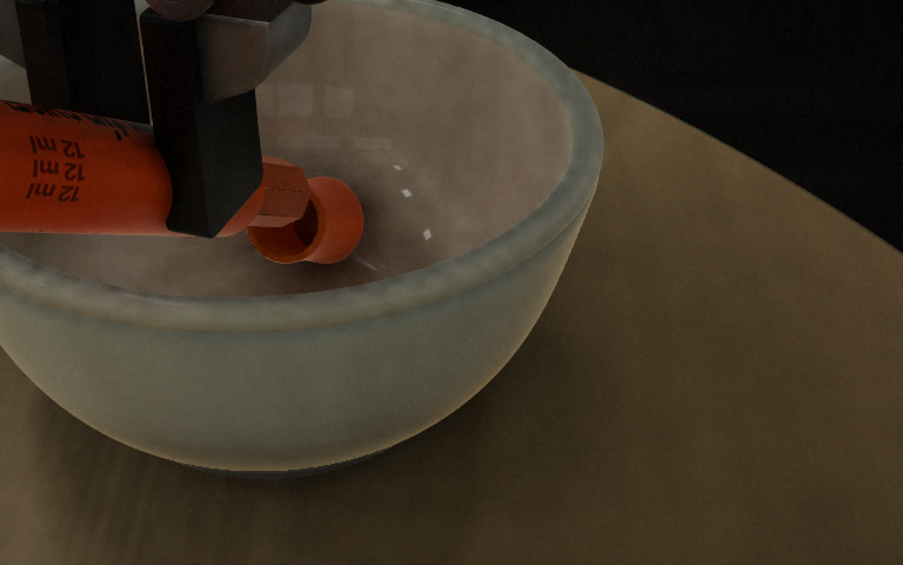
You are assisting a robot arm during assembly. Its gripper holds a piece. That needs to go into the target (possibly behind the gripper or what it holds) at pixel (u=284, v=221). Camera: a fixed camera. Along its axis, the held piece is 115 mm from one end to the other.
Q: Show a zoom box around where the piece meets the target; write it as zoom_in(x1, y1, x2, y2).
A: zoom_in(180, 120, 390, 330)
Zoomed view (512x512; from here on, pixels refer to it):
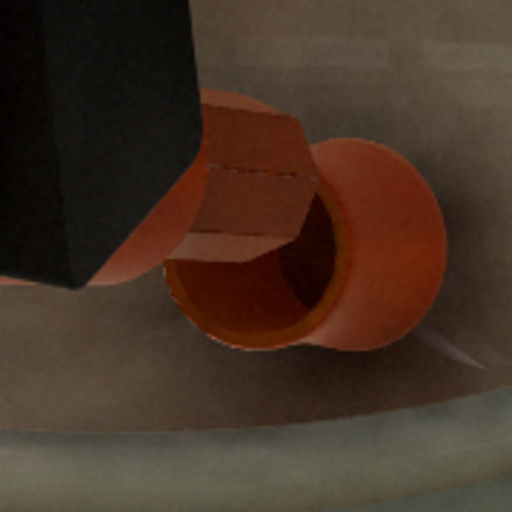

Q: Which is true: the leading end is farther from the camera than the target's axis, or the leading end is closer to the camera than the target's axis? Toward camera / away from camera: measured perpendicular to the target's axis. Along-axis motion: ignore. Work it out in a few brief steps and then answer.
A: Leading end at [243, 178], target at [254, 248]
Gap along the axis ≈ 20.0 mm
Pushed straight in, it lands at [322, 179]
Its miss has a component of 69.0 px closer to the camera
Scale that way ≈ 10.97 px/mm
Offset = 69.0 / 10.97 = 6.3 mm
=> Closer

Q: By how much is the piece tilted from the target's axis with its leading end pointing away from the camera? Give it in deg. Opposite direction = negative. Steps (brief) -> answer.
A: If it were straight, the piece would be seen about 20° from end-on
It's seen about 24° from end-on
Its tail end leans 24 - 20 = 4° farther from the camera, so its leading end points closer to the camera
=> -4

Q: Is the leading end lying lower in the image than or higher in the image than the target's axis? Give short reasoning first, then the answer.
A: Leading end at [243, 178], target at [254, 248]
Gap along the axis ≈ 20.0 mm
Pushed straight in, it lands at [322, 179]
Its miss has a component of 68.0 px up in the image
Scale that way ≈ 11.64 px/mm
Offset = 68.0 / 11.64 = 5.8 mm
=> Higher

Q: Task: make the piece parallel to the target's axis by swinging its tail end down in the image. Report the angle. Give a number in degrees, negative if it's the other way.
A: 2
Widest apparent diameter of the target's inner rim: 172 px
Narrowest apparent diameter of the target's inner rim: 161 px
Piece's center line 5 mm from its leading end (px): [217, 176]
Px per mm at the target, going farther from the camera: 10.9
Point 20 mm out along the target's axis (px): [171, 251]
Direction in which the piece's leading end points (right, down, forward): [0.29, -0.02, 0.96]
